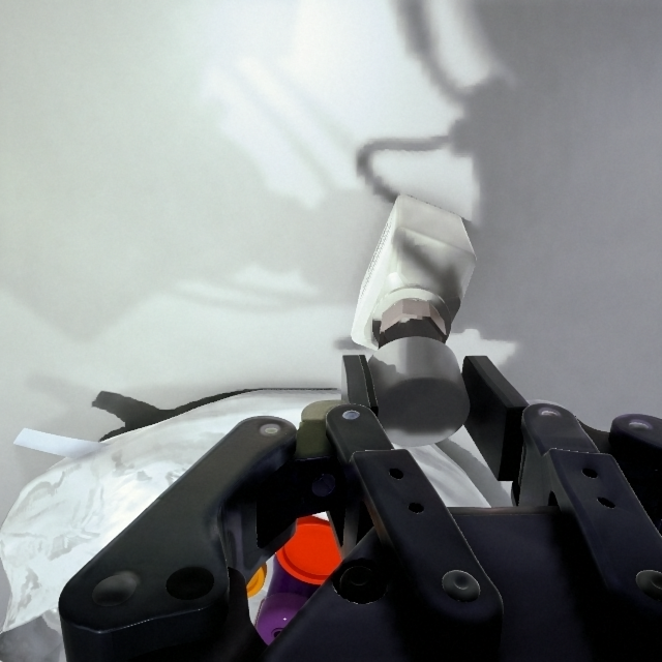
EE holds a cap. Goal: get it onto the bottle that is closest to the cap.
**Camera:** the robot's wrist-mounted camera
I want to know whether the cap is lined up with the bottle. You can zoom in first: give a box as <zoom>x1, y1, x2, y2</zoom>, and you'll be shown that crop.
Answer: <zoom>290, 290, 470, 470</zoom>
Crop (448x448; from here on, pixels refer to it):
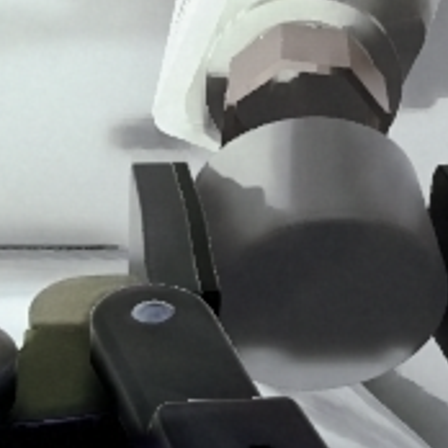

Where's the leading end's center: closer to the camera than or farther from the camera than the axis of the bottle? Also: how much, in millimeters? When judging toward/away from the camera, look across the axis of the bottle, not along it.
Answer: Closer, 0.3 mm

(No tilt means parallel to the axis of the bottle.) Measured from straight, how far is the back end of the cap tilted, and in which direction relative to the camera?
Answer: 12.7°, away from the camera

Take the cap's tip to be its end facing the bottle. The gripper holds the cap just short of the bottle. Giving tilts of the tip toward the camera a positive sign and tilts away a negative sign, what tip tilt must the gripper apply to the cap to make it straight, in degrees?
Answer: -12.7°

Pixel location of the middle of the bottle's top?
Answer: (303, 138)

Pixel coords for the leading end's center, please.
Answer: (301, 209)

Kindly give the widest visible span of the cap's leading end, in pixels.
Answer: 236 px

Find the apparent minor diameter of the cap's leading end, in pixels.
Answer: 172 px

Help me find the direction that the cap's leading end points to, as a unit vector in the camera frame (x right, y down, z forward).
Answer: [-0.03, -0.61, 0.79]

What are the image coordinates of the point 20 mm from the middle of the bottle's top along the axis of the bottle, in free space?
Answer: (304, 208)

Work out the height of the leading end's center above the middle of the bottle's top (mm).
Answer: 20.6 mm

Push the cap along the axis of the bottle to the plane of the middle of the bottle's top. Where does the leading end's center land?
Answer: (300, 136)
